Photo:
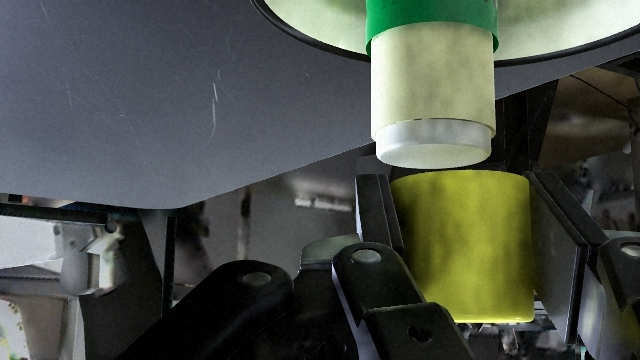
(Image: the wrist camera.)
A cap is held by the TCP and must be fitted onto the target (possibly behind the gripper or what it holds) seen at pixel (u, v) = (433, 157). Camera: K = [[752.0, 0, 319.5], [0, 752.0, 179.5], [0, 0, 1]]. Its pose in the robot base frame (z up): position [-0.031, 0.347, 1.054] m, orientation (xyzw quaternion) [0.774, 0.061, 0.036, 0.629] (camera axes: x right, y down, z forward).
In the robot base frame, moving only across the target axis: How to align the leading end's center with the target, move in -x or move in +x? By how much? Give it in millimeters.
6.2 mm -x
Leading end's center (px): (457, 184)
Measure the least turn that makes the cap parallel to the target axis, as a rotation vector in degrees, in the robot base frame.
[0, -1, 0]
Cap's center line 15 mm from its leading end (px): (459, 252)
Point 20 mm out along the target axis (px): (434, 249)
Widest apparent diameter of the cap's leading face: 139 px
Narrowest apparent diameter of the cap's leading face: 27 px
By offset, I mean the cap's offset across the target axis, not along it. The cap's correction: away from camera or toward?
Toward the camera.
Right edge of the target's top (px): (491, 156)
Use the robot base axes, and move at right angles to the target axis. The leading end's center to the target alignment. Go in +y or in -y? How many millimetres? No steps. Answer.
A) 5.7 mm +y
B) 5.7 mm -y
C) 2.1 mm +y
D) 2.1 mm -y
C
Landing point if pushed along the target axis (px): (457, 161)
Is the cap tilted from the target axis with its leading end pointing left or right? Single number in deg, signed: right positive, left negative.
-1
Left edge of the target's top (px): (375, 158)
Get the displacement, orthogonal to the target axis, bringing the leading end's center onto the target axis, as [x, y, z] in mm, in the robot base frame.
[-6.2, 2.1, 0.0]
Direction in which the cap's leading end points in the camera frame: [0.01, -0.98, 0.20]
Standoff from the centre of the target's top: 5.2 mm
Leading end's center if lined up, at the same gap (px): (433, 180)
